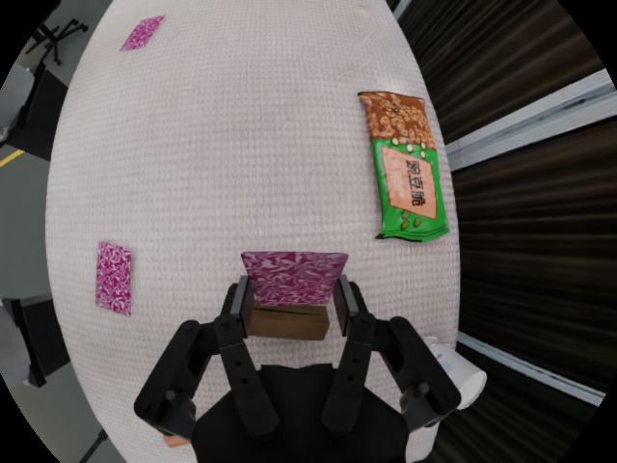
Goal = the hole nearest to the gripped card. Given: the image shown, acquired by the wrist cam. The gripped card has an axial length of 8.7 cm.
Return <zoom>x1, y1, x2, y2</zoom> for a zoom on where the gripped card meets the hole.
<zoom>230, 150, 410, 330</zoom>
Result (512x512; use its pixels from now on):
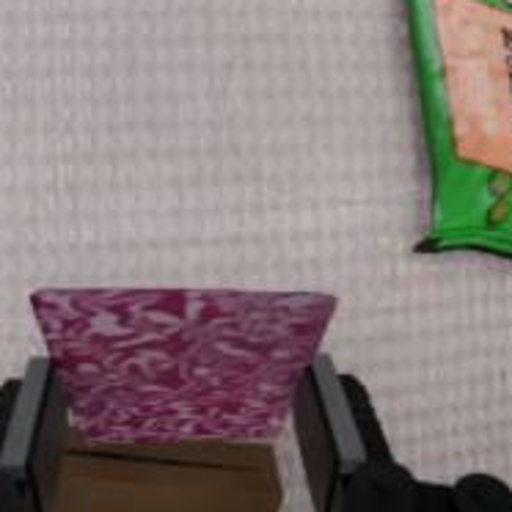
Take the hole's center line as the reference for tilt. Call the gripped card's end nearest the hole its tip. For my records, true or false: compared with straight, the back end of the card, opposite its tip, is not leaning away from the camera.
True
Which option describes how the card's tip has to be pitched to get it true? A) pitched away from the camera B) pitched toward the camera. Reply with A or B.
B
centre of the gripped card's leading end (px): (181, 441)
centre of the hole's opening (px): (147, 459)
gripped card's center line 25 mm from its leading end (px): (182, 412)
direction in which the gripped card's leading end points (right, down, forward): [-0.06, 0.59, 0.81]
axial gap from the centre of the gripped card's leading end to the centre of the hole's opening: 10.0 mm
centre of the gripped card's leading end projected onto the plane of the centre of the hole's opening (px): (176, 464)
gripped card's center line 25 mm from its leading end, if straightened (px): (196, 376)
